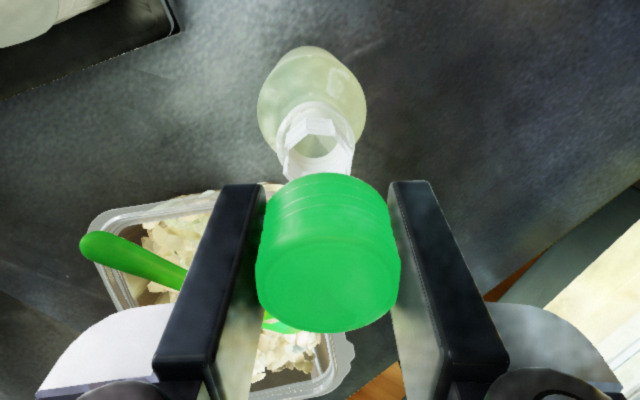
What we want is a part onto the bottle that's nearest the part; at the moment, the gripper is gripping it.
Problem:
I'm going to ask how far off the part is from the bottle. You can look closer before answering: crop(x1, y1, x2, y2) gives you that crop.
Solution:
crop(210, 70, 450, 310)
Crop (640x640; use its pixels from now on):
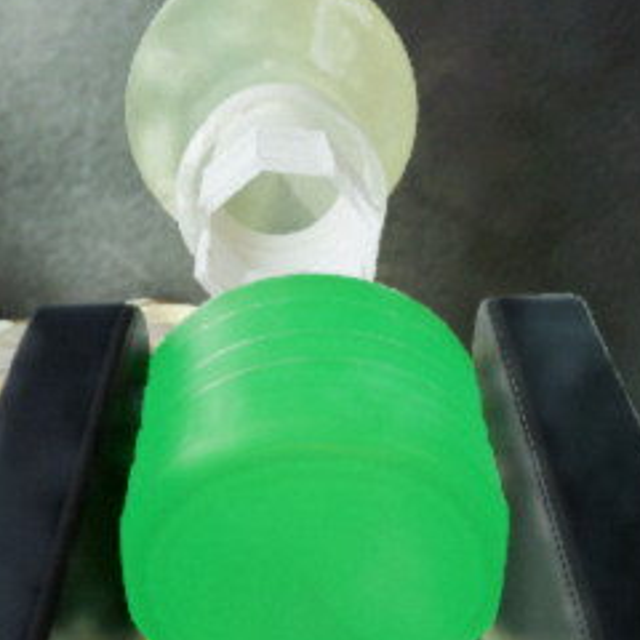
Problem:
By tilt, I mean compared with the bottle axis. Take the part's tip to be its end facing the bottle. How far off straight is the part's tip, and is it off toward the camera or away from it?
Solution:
9°, toward the camera
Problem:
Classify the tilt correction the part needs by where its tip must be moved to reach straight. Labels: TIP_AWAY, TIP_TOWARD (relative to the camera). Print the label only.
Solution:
TIP_AWAY
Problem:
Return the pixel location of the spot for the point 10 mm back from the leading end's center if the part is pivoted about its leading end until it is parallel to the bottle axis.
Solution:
(317, 477)
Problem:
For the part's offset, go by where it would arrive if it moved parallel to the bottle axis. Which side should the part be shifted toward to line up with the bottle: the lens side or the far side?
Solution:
the lens side
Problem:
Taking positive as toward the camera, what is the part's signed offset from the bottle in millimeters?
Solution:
-1.7 mm
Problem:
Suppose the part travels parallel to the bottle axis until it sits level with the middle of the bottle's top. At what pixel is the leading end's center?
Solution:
(291, 264)
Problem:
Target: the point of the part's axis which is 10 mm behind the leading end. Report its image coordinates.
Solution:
(312, 497)
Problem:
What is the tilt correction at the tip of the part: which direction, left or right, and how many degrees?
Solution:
Left, 3°
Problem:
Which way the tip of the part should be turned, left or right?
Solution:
It should be turned to the left.
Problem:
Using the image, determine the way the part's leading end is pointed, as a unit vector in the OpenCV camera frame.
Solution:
[-0.01, -0.57, 0.82]
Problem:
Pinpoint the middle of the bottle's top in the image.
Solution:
(286, 249)
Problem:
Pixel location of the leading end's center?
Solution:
(308, 406)
